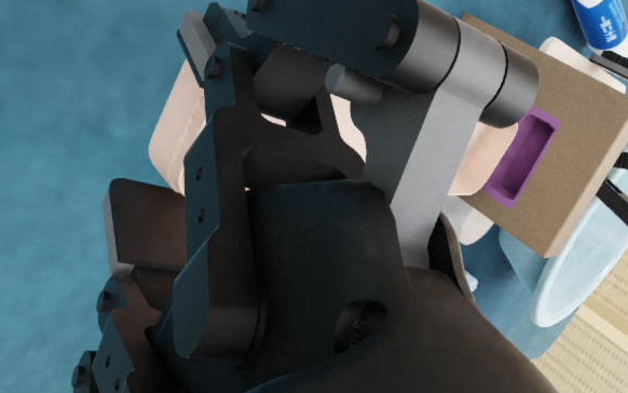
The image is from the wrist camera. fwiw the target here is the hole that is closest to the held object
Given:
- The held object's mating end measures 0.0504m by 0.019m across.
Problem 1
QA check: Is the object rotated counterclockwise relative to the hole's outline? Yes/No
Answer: No
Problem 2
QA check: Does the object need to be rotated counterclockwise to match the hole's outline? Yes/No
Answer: Yes
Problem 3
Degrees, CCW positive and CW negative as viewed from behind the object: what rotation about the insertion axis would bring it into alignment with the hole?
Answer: 4°
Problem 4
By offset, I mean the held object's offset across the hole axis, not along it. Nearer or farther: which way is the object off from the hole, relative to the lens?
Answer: Farther
